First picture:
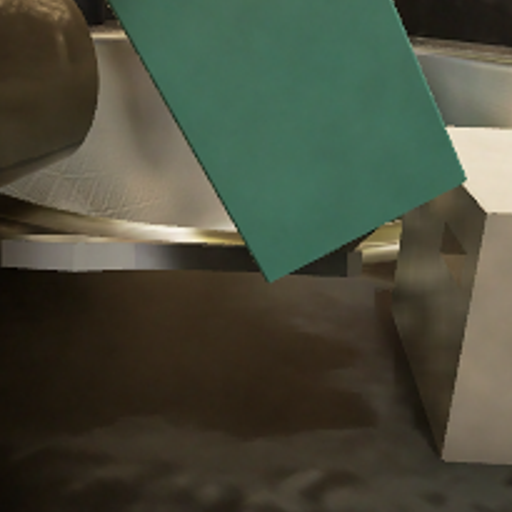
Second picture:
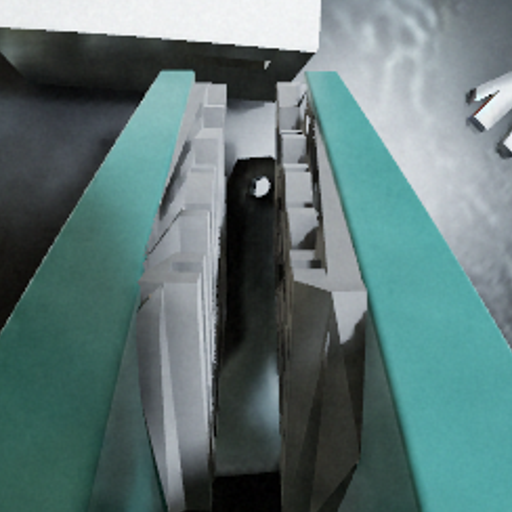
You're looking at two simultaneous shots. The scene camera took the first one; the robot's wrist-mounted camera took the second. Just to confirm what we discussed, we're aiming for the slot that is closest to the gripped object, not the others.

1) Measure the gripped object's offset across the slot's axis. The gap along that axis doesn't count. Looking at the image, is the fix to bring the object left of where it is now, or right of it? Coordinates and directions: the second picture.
The fix is to bring it left.

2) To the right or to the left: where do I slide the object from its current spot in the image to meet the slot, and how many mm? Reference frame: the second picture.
To the left, 6 mm
